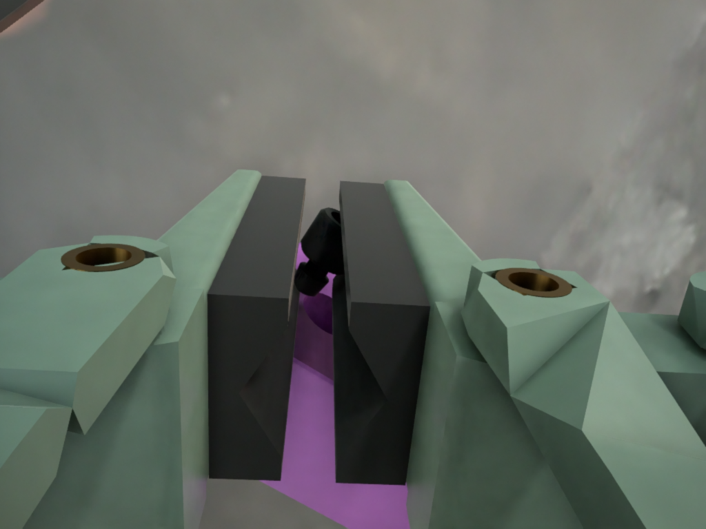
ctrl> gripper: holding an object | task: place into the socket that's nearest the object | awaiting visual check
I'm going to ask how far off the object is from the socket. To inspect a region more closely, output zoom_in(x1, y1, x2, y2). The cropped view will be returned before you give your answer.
zoom_in(180, 190, 410, 420)
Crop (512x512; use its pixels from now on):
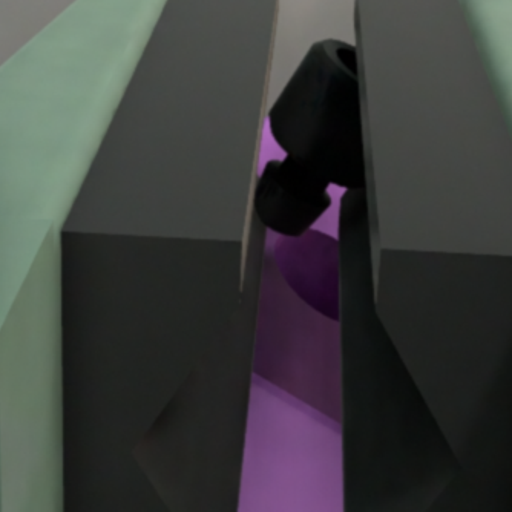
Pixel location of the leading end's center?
(274, 220)
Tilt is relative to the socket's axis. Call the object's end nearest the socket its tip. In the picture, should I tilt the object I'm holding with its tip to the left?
Yes
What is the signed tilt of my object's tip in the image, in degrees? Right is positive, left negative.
4°
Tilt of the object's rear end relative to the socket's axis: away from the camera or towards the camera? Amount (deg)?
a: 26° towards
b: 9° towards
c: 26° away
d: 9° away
d
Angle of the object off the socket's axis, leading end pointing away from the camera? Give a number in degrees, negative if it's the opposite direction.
-9
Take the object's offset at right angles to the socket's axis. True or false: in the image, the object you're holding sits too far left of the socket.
True
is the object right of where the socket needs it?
no
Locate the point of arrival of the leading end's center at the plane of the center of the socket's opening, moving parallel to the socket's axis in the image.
(252, 247)
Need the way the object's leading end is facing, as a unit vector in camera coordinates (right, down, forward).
[-0.54, 0.78, 0.30]
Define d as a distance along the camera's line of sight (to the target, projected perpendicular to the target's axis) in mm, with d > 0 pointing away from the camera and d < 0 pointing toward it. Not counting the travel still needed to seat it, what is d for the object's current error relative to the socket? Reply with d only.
-3.9
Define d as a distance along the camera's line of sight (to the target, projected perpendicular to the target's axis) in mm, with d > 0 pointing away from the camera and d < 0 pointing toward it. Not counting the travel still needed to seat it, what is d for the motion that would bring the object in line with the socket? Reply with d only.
3.9
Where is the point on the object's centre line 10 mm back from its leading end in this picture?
(342, 118)
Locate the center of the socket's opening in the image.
(330, 275)
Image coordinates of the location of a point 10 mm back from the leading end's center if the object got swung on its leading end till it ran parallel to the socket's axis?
(344, 129)
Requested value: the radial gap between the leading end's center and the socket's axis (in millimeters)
7.4 mm
